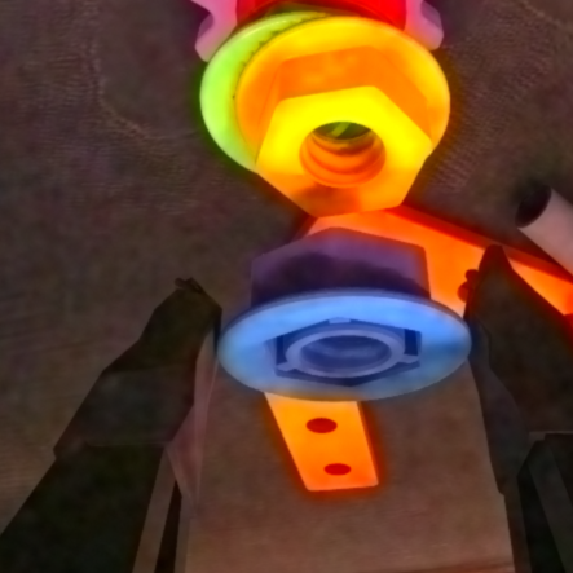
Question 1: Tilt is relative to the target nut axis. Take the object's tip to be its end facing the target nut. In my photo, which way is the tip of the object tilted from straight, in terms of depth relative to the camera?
Toward the camera
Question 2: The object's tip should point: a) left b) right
b
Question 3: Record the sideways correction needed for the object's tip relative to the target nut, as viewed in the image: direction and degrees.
Right, 2°
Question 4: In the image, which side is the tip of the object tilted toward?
Left
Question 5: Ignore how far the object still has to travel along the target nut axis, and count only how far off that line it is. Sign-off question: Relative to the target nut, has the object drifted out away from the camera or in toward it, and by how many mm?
Out away from the camera, 10 mm
